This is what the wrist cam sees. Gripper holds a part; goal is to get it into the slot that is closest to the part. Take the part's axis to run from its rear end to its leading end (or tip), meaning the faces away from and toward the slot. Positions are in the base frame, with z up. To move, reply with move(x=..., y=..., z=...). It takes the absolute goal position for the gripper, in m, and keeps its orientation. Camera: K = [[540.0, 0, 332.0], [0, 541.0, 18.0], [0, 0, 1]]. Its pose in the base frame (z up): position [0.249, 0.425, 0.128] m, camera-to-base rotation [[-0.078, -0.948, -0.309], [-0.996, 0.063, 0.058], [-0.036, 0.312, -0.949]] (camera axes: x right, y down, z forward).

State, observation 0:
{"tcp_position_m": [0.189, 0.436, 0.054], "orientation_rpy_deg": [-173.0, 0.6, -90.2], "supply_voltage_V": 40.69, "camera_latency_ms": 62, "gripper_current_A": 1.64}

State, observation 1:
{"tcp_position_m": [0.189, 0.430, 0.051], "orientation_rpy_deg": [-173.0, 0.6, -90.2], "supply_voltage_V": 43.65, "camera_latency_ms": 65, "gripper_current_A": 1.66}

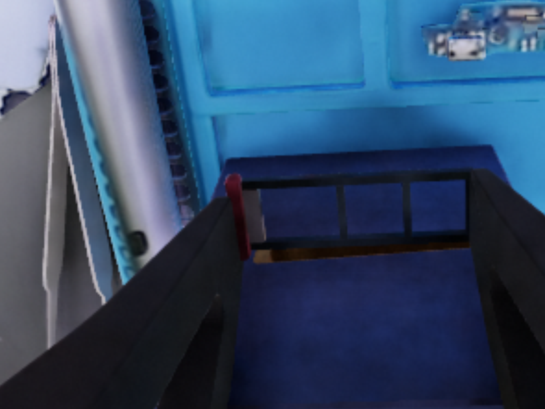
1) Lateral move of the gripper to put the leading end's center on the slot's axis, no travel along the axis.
move(x=0.189, y=0.427, z=0.039)
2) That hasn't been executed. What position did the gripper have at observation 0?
[0.189, 0.436, 0.054]
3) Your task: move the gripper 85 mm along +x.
move(x=0.274, y=0.430, z=0.051)
